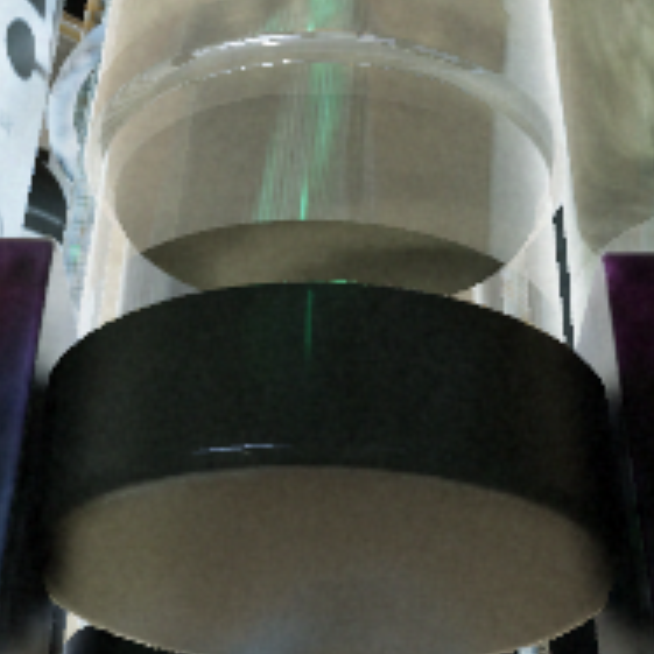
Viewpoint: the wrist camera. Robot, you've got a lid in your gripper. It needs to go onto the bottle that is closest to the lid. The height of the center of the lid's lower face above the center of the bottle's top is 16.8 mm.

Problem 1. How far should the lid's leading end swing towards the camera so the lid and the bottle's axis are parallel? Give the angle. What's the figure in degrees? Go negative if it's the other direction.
-0.4
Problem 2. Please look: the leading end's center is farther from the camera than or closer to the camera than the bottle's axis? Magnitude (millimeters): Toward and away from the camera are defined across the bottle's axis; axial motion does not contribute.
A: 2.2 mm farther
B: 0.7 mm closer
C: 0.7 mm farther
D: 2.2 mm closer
A
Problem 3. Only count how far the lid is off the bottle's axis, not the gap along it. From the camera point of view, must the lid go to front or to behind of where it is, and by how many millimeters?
To front, 2.2 mm
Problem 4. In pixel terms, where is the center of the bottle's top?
(324, 216)
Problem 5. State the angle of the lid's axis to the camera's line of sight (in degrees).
66.7
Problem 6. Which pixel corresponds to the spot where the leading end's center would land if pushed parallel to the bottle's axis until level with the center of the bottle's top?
(330, 230)
